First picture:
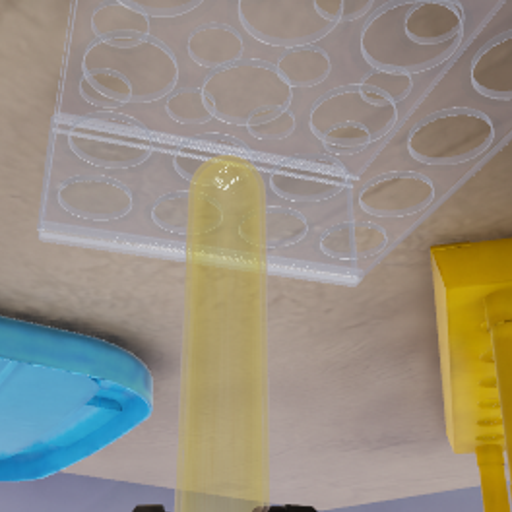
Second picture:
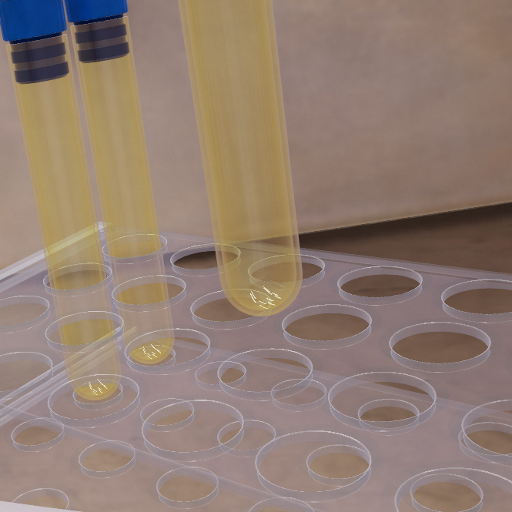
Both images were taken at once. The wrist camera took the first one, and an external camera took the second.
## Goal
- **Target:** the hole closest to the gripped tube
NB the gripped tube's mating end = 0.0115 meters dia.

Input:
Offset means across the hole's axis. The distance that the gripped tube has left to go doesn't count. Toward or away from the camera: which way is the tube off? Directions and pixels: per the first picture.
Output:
Away from the camera
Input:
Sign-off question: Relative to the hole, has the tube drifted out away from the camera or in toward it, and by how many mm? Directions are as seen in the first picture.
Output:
Out away from the camera, 2.0 mm
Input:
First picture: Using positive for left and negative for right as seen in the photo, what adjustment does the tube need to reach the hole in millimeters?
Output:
-2.9 mm
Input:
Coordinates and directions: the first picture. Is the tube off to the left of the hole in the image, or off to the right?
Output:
It's off to the left.
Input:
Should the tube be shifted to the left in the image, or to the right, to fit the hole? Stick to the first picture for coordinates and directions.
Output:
It should be shifted to the right.
